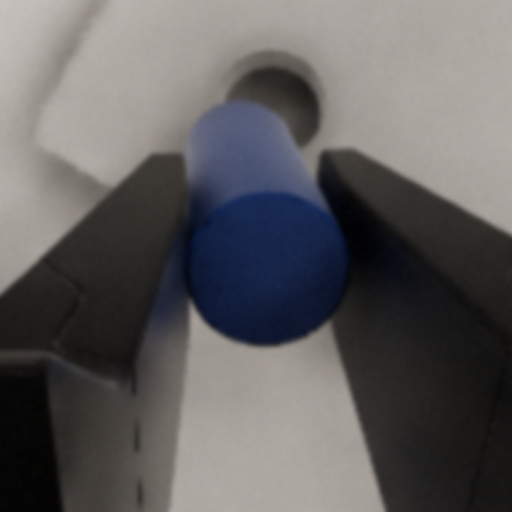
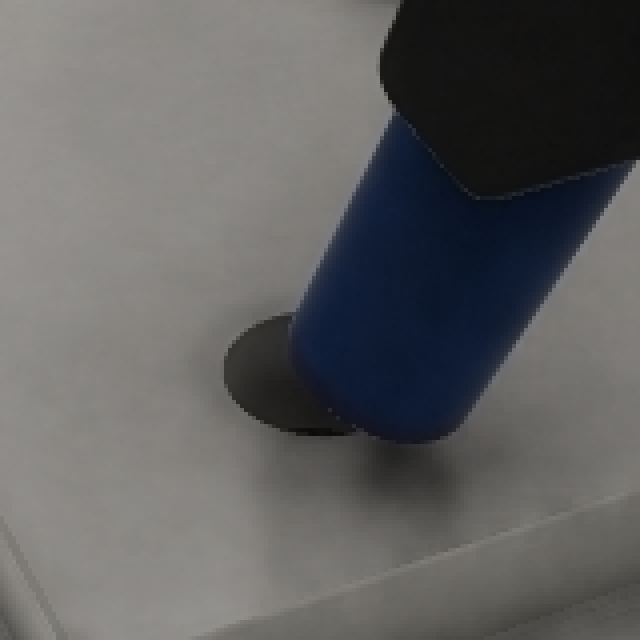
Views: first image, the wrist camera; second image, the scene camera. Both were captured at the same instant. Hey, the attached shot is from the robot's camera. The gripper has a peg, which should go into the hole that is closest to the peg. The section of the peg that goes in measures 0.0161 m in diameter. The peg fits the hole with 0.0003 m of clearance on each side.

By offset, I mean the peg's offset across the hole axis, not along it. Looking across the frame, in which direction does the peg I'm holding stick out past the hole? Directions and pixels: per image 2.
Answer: To the right.
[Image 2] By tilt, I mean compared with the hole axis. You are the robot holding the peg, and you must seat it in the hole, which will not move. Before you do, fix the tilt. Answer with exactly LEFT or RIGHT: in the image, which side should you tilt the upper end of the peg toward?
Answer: LEFT
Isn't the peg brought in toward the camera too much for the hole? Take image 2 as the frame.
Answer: Yes
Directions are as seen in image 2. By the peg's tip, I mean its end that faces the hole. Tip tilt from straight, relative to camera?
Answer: 6° away from the camera.
